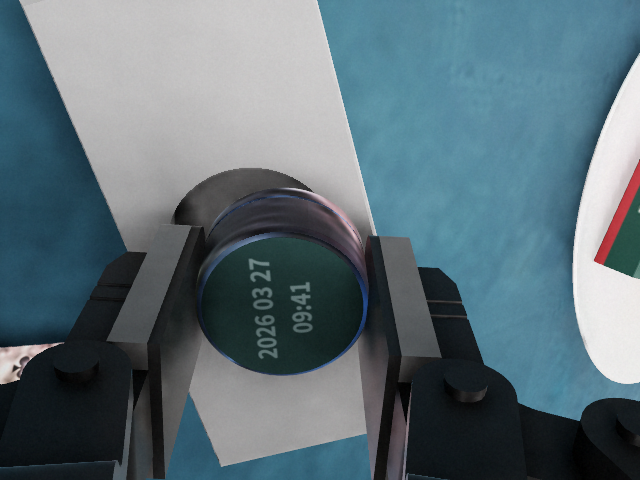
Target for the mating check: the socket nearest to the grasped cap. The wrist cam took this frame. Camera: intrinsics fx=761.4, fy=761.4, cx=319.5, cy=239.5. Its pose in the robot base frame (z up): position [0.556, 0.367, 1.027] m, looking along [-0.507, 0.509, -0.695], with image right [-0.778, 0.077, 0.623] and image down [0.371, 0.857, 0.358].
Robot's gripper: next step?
Move the grasped cap 6 mm to the left and 2 mm nearer to the camera. Then slide it straight in.

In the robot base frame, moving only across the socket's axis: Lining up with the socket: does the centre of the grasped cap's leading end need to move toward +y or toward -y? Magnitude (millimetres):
-y, 2 mm

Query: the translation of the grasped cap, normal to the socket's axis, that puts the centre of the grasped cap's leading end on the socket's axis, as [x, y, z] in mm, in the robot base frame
[4.2, -2.4, -3.2]

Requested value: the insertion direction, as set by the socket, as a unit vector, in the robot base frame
[-0.59, 0.05, -0.81]

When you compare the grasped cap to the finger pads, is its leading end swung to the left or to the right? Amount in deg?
Left, 2°

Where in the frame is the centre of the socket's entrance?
(252, 246)

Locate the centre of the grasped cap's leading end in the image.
(283, 260)

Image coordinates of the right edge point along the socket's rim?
(336, 249)

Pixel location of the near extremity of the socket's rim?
(254, 167)

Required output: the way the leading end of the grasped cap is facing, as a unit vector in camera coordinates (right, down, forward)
[-0.03, -0.47, 0.88]

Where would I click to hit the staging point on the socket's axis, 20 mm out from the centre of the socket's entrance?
(248, 306)

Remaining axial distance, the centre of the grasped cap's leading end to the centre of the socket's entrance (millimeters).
2 mm

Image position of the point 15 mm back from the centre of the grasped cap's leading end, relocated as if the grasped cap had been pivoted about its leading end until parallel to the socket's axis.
(283, 306)

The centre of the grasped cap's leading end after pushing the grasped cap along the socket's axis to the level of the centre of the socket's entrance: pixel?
(283, 255)
